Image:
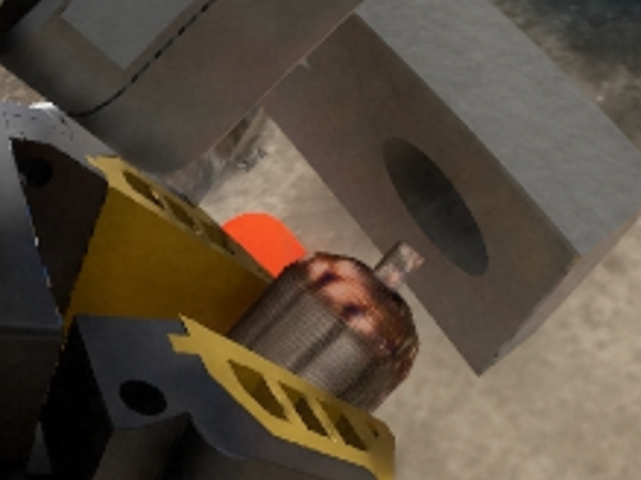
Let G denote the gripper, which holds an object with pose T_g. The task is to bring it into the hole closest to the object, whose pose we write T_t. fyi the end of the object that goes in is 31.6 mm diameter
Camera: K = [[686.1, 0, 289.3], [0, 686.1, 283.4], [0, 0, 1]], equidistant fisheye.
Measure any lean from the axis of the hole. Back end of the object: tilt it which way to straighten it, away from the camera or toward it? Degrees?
Toward the camera, 16°

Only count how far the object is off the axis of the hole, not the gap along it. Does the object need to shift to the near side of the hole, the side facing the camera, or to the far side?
near

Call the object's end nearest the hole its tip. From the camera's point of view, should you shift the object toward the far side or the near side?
The near side

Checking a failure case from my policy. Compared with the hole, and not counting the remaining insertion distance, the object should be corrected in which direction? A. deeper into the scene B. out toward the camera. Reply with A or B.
B

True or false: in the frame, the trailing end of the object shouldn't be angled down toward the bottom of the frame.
True

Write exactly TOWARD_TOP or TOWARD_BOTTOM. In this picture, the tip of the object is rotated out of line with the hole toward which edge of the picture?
TOWARD_TOP

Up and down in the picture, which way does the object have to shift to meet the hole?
Up

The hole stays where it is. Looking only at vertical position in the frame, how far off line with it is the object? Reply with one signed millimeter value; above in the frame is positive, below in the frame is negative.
-4.4 mm

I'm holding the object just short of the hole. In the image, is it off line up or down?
down
